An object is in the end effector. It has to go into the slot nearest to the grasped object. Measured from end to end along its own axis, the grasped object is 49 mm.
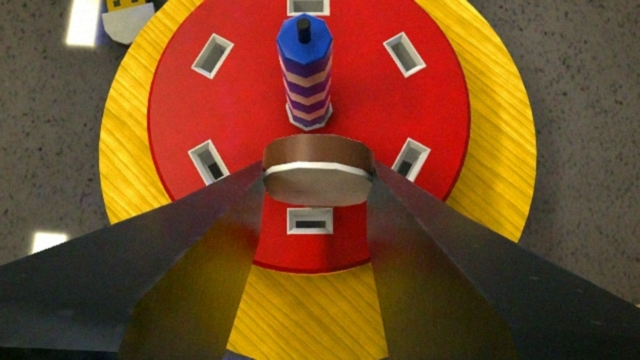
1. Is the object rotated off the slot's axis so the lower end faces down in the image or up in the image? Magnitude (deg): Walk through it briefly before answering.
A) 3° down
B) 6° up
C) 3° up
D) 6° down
Lower end at (319, 205)
30 mm back along its center line: (318, 176)
If it were straight, that would be at (320, 188)
The difference has a component of 11.5 px up in the image
At about 3.95 px/mm, that's 11.5 / 3.95 = 2.9 mm
Its rear end leans asin(2.9 / 30) = 6° that way, so its lower end points down in the image
Answer: D
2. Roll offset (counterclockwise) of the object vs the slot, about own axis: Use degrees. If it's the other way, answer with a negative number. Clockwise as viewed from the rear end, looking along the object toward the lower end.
-3
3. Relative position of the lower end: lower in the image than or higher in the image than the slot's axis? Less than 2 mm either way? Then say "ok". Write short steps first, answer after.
Lower end at (319, 205), slot at (310, 220)
Gap along the axis ≈ 1.6 mm
Pushed straight in, it lands at (319, 206)
Its miss has a component of 14.5 px up in the image
Scale that way ≈ 3.25 px/mm
Offset = 14.5 / 3.25 = 4.5 mm
Answer: higher
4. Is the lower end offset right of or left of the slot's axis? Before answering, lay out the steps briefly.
Lower end at (319, 205), slot at (310, 220)
Gap along the axis ≈ 1.6 mm
Pushed straight in, it lands at (319, 206)
Its miss has a component of 9.9 px right
Scale that way ≈ 3.27 px/mm
Offset = 9.9 / 3.27 = 3.0 mm
Answer: right
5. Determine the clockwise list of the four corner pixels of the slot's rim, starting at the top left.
(290, 211), (329, 211), (329, 230), (290, 230)
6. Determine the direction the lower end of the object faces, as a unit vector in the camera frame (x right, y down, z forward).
[0.01, 0.29, 0.96]
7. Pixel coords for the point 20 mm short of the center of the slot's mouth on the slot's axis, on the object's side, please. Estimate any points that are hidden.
(309, 212)
